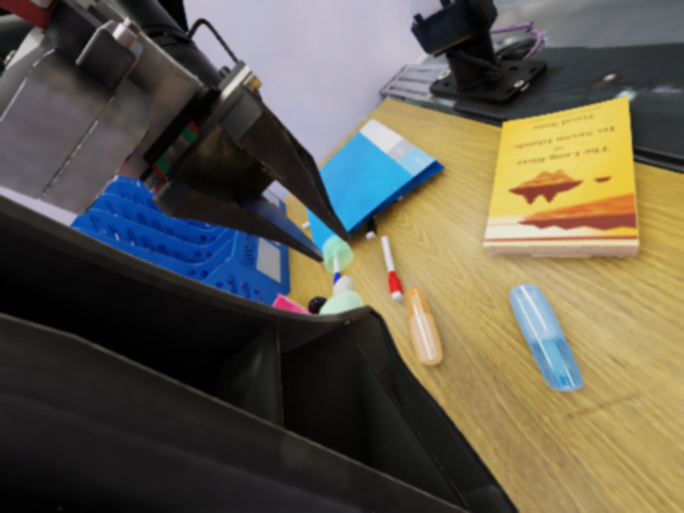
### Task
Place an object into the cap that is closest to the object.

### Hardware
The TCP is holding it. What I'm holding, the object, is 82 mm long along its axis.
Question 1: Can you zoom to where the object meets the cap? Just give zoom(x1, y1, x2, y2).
zoom(270, 210, 410, 350)
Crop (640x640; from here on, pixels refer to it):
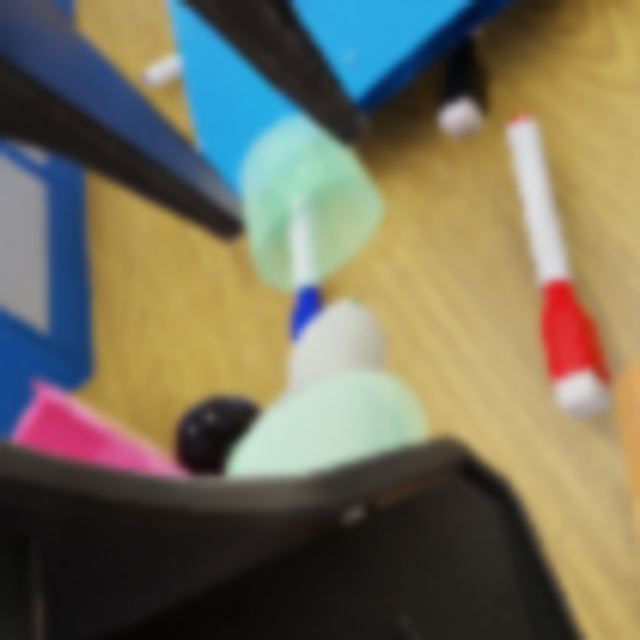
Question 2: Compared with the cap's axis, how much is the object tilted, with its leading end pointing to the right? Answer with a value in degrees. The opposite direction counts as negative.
14
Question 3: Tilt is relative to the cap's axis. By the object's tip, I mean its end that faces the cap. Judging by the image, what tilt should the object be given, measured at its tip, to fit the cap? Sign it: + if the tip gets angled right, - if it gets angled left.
-14°
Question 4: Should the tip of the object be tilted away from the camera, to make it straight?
No
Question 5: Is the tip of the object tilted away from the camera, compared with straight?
Yes
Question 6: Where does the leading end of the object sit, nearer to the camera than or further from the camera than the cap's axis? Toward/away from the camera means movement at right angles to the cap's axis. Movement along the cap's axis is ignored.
nearer
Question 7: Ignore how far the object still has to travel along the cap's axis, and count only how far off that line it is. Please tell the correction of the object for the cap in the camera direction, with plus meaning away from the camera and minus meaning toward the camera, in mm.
+8.9 mm
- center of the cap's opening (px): (319, 235)
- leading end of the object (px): (345, 304)
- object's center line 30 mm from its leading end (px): (327, 429)
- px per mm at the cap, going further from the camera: 5.1
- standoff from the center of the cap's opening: 36.1 mm
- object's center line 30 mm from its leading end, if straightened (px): (397, 437)
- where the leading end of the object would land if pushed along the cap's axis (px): (301, 193)
